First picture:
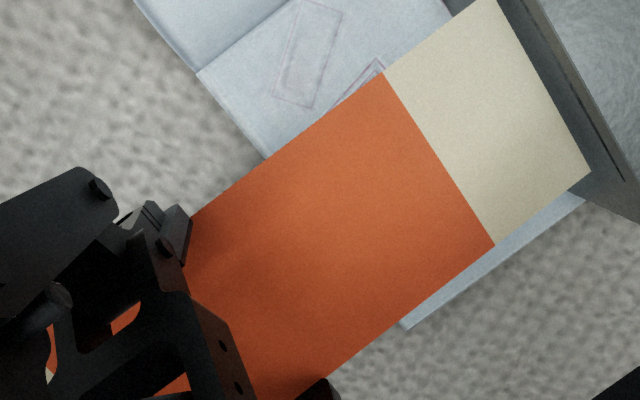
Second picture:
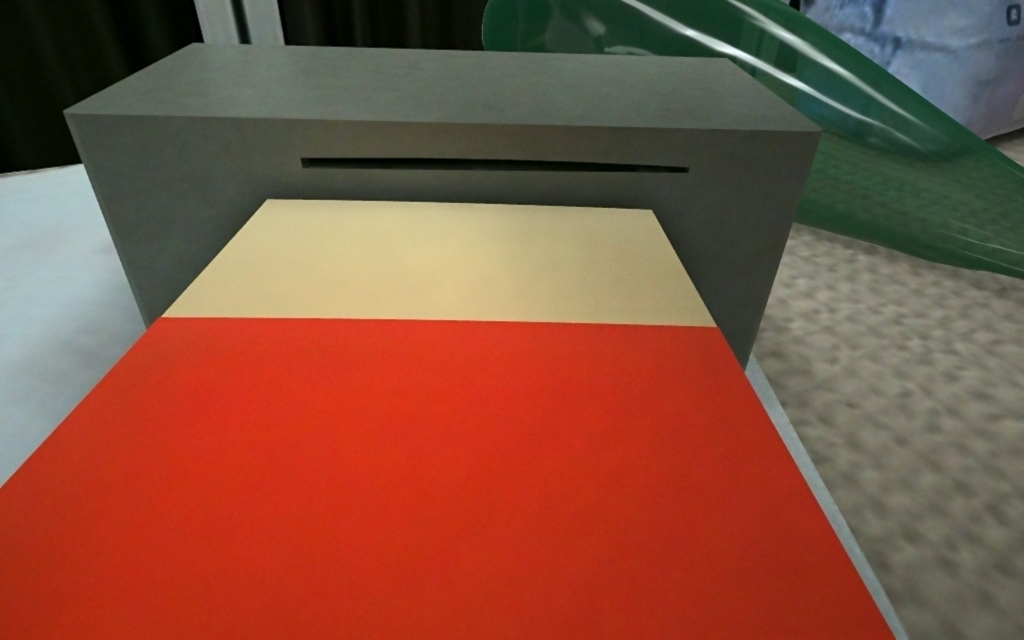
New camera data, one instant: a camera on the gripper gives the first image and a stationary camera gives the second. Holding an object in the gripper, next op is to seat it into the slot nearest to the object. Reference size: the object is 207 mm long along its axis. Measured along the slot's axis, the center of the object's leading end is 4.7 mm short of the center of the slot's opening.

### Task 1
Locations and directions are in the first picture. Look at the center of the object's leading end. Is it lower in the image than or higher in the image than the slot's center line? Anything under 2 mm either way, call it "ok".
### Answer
higher
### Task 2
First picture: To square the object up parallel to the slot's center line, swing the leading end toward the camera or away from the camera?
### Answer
toward
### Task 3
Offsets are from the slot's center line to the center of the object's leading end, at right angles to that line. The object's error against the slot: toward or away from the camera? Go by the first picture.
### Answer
Away
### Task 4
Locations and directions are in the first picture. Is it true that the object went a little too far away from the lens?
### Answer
Yes
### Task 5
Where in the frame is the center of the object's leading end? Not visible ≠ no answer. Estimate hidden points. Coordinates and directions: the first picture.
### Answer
[543, 85]
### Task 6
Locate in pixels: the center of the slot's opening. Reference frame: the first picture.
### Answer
[575, 94]
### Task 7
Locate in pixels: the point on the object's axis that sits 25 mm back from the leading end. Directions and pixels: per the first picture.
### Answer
[479, 134]
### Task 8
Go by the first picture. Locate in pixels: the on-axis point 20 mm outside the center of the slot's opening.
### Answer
[521, 134]
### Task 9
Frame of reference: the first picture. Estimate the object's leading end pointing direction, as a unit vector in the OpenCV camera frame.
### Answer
[0.79, -0.61, 0.02]
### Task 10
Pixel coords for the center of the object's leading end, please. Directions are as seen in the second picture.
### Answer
[461, 205]
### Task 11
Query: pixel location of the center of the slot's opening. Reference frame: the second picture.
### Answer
[497, 164]
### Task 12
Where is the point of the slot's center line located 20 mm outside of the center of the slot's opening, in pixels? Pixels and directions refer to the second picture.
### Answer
[497, 213]
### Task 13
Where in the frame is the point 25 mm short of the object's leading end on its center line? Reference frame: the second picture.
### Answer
[450, 267]
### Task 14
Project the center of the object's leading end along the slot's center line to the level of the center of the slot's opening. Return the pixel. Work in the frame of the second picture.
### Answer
[462, 194]
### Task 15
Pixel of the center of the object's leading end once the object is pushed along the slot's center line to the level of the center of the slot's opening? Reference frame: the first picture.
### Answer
[556, 76]
